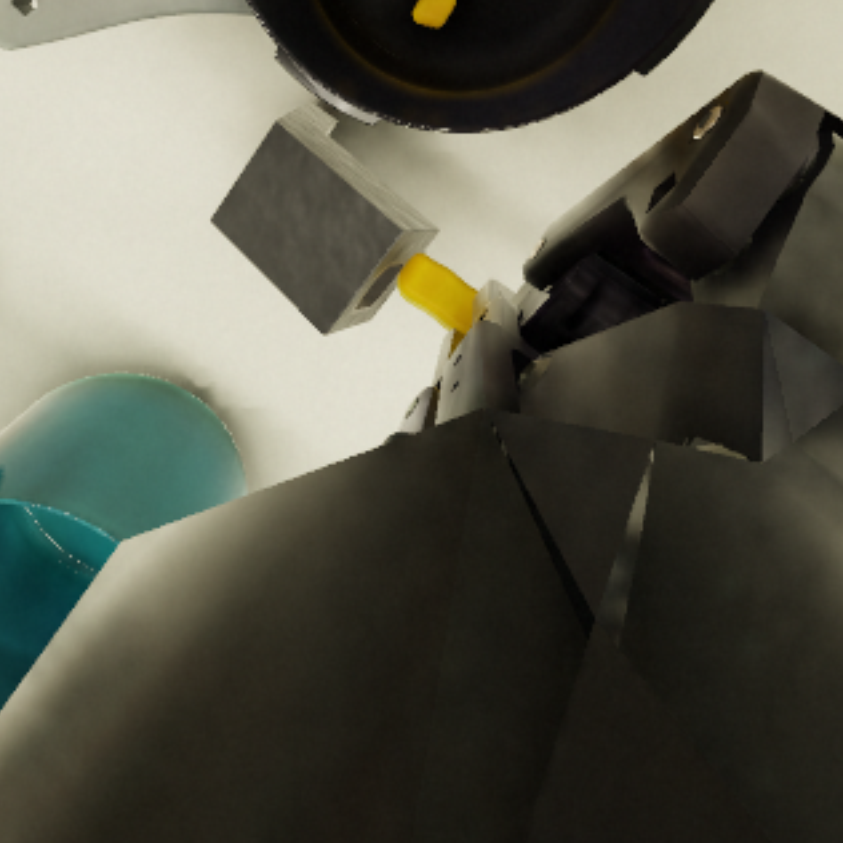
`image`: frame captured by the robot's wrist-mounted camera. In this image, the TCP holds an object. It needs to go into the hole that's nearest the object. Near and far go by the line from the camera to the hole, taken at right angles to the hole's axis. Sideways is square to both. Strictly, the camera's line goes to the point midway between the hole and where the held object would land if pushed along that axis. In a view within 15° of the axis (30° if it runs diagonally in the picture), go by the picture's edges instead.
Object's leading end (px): [404, 265]
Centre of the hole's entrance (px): [379, 286]
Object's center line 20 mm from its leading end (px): [464, 314]
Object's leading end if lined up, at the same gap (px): [386, 292]
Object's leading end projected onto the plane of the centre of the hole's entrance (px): [397, 259]
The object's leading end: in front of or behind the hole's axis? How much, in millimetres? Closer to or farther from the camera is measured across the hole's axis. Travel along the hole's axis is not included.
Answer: Unclear from this view: probably between 13.0 mm in front and 0.0 mm. I'd look again from closer, or from another side.
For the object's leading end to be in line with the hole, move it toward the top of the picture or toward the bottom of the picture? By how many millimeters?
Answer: Down, 8.6 mm
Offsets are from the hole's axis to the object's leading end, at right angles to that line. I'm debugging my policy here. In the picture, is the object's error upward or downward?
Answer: Upward
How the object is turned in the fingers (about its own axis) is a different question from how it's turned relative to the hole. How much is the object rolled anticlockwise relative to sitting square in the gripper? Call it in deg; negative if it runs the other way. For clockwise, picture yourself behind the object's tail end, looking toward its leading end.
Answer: -25
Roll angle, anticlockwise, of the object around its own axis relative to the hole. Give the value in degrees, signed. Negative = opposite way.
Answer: -25
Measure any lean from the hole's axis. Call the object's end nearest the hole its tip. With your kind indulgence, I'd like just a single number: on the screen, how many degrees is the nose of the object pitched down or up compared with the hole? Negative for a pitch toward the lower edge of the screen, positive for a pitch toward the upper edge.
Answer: -3°
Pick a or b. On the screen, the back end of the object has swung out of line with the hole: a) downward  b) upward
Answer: b
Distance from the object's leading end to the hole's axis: 10.2 mm
